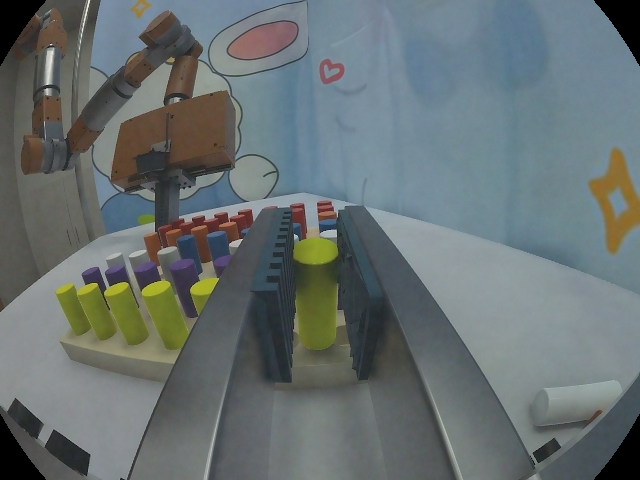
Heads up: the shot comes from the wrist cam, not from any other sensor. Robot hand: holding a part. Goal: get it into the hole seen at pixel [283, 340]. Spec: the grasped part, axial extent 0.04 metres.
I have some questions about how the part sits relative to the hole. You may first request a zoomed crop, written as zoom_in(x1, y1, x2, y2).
zoom_in(210, 200, 410, 400)
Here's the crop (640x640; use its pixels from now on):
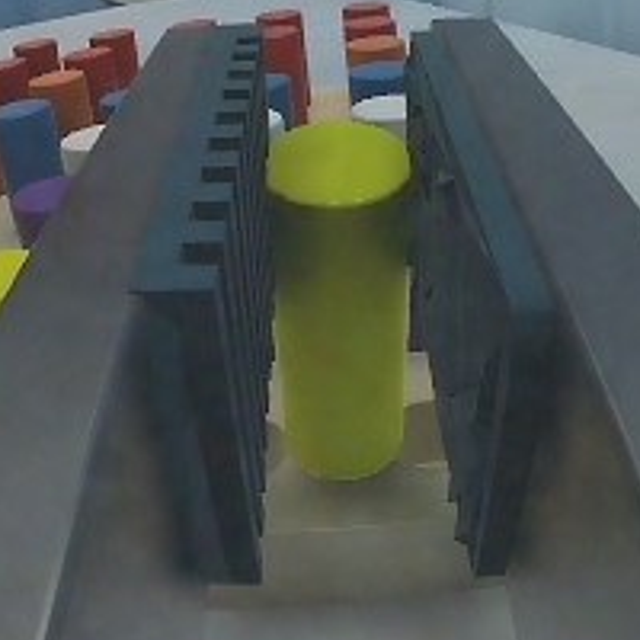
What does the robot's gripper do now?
Tilt the part's tail end 2° to the left and 13° away from the viewer, pivoting on its lower end. Move the part 14 mm to the left and 7 mm away from the viewer. Then guide it straight in.
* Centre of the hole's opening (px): (235, 448)
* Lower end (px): (344, 434)
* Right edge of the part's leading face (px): (401, 424)
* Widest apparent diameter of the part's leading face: 117 px
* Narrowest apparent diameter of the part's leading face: 91 px
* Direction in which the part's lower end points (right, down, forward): [0.01, 0.86, 0.51]
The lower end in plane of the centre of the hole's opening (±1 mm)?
No
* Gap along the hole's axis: 5 mm
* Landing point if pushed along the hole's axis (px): (348, 465)
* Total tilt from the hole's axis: 13°
